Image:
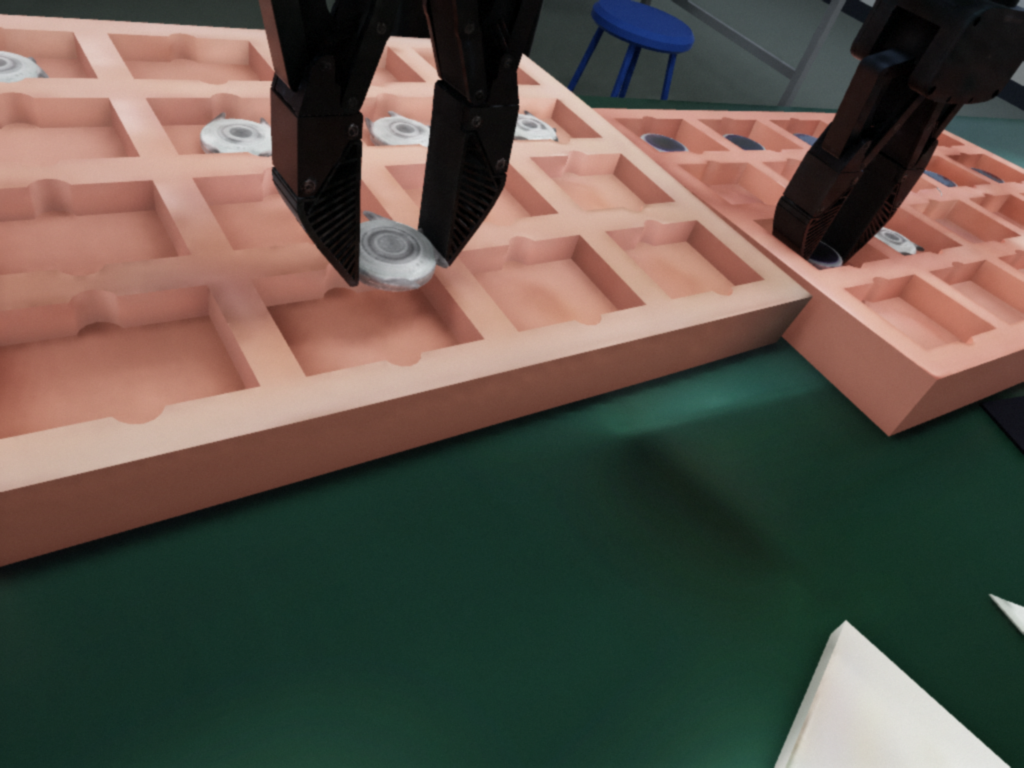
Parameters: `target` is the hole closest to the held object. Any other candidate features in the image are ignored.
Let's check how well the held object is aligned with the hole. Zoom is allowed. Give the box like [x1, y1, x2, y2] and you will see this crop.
[40, 80, 530, 570]
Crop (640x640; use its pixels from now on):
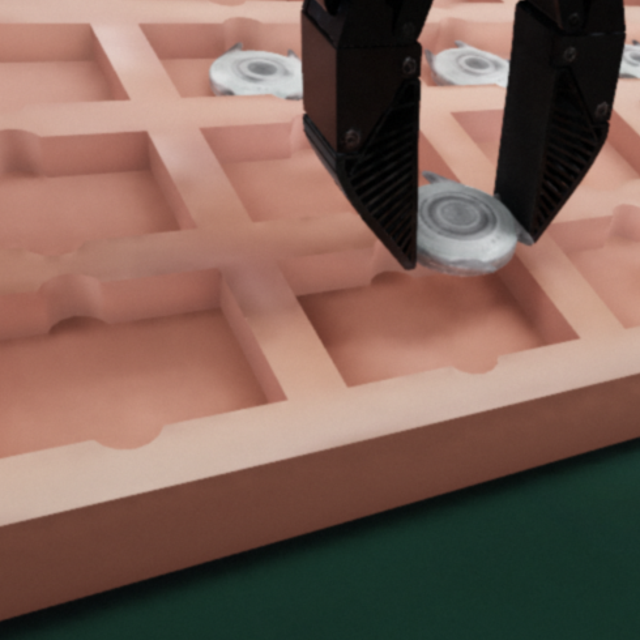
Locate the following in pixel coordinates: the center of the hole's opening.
(430, 301)
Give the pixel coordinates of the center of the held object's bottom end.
(454, 238)
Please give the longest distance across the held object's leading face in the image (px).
124
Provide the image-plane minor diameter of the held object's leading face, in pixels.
77
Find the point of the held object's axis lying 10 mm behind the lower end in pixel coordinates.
(458, 215)
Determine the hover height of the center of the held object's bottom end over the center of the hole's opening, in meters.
0.010
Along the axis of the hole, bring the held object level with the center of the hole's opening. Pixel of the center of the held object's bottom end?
(451, 261)
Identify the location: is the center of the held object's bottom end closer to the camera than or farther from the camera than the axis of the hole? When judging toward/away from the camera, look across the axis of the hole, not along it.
Farther
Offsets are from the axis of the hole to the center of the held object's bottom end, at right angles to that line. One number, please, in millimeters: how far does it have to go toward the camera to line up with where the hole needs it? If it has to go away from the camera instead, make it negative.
+24 mm
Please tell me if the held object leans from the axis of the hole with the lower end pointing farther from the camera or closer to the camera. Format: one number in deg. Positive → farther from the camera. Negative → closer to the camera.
4.4
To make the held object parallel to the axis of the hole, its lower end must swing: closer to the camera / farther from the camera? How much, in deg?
4.4 degrees closer
